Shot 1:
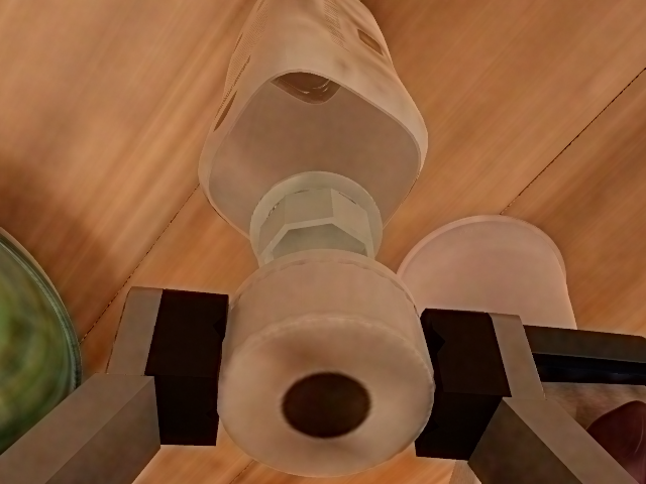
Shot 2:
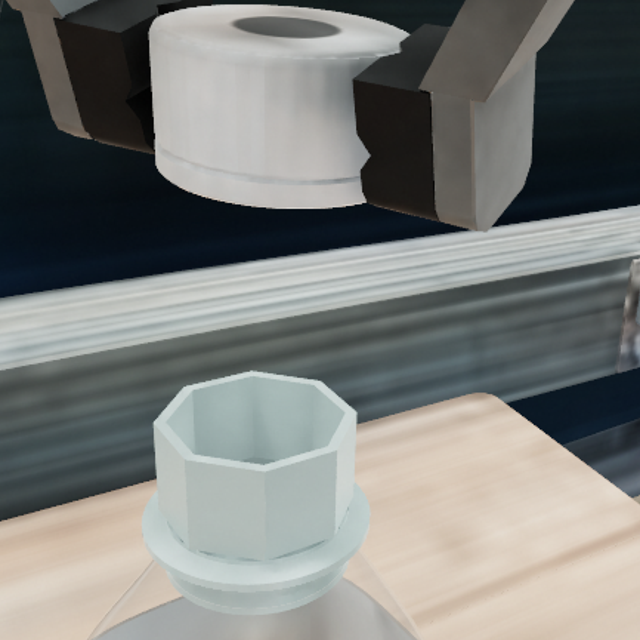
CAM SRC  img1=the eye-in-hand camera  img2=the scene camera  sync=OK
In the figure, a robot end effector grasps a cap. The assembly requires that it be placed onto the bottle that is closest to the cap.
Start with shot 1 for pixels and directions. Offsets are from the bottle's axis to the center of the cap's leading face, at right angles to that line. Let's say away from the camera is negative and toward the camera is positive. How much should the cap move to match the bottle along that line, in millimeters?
-9.0 mm
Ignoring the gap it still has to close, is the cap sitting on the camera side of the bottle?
Yes
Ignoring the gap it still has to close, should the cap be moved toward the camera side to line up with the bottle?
No
